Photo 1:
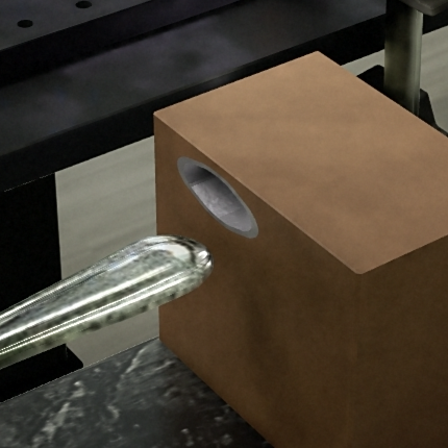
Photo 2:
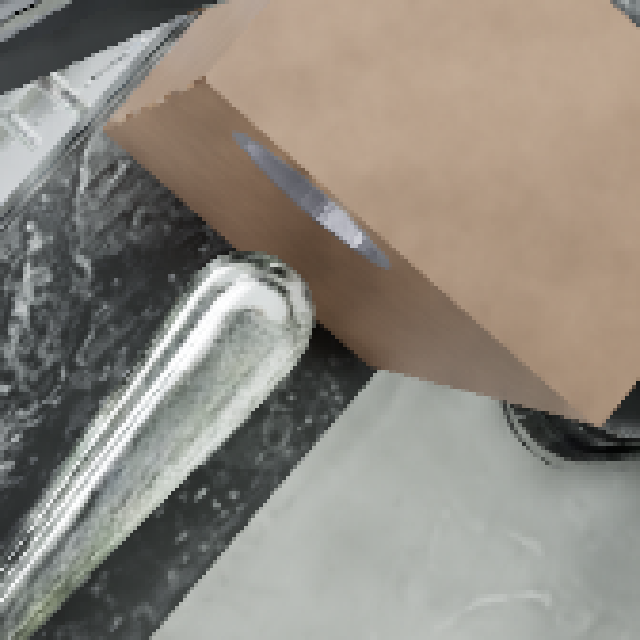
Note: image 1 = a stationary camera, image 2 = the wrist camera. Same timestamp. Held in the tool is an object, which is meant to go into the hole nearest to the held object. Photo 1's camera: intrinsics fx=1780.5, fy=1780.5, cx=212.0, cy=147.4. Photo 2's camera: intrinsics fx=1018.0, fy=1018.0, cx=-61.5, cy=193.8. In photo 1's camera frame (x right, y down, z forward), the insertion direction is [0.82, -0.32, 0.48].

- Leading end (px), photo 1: (204, 248)
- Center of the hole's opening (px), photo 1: (216, 196)
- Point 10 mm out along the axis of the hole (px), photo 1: (181, 210)
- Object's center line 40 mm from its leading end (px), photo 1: (58, 314)
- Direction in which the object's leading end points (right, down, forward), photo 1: [0.82, -0.34, 0.47]
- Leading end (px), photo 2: (291, 268)
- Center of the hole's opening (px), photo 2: (311, 200)
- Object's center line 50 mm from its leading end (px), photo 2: (95, 498)
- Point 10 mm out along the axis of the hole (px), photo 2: (271, 247)
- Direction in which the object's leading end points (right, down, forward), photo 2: [0.66, -0.75, 0.04]
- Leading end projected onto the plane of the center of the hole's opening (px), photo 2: (324, 229)
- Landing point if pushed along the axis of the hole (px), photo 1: (233, 235)
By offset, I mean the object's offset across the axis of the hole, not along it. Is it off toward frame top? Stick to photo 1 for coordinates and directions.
No
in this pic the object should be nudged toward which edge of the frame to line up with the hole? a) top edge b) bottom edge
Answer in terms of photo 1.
a
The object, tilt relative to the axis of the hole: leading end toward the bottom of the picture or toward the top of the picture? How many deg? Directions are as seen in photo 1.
Up, 1°
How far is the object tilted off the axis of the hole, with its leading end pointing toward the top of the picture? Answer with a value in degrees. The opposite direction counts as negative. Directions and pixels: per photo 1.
1
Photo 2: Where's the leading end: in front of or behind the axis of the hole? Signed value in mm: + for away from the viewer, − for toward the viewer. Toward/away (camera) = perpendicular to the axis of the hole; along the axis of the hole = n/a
9
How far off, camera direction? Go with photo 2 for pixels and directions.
9 mm too far from the camera.
